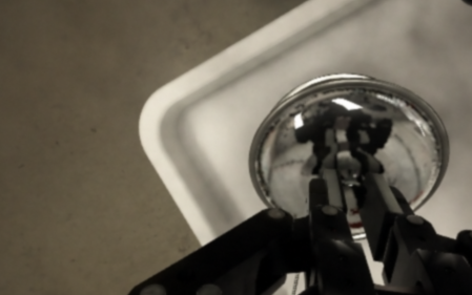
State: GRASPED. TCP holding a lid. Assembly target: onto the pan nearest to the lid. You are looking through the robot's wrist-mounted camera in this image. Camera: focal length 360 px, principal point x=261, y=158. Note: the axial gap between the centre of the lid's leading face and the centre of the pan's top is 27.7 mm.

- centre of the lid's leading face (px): x=344, y=167
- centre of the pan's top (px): x=340, y=161
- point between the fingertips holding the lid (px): x=347, y=191
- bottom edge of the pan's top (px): x=336, y=242
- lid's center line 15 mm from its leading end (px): x=348, y=186
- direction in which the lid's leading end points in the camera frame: [0.08, -0.59, 0.80]
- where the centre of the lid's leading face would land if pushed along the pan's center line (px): x=340, y=156
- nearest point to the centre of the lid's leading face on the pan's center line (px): x=344, y=173
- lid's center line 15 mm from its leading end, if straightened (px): x=347, y=174
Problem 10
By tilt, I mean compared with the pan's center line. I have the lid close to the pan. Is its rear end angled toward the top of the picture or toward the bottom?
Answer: Bottom
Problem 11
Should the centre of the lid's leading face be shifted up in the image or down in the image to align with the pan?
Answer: down
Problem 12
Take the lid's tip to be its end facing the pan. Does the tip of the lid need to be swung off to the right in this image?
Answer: Yes.
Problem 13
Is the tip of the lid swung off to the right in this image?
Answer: No.
